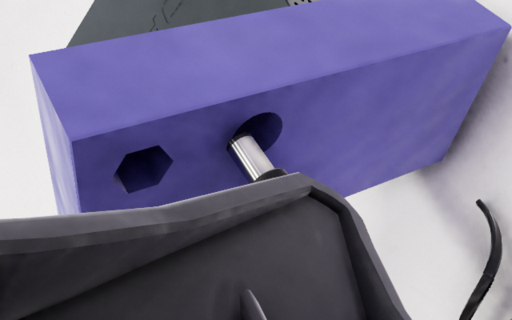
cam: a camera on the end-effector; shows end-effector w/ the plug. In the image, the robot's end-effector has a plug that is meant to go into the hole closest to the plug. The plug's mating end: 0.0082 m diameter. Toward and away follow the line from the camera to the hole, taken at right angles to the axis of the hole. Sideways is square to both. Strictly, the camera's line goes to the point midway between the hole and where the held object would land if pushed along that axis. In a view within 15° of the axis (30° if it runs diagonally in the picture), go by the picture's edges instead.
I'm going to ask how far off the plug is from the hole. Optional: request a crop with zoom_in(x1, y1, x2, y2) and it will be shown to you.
zoom_in(90, 60, 290, 260)
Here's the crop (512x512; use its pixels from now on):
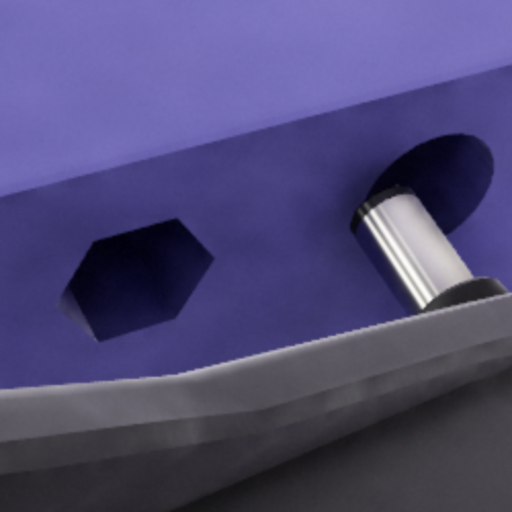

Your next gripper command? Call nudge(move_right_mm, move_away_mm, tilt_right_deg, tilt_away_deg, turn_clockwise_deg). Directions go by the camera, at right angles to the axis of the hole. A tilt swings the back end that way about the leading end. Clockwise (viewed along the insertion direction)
nudge(3.5, 4.5, 2, -10, 0)

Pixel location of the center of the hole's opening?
(428, 195)

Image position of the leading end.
(379, 208)

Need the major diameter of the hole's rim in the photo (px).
154

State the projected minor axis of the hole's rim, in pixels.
91

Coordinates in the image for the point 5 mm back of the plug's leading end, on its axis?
(414, 258)

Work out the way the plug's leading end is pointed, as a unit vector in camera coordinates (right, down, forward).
[-0.52, -0.75, 0.42]

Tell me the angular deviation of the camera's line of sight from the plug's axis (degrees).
63

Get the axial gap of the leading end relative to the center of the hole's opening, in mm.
1.6

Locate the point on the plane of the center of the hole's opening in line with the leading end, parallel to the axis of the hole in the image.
(369, 194)

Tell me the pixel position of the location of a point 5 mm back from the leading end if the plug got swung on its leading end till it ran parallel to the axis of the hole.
(412, 252)

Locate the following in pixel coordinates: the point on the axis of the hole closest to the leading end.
(438, 208)
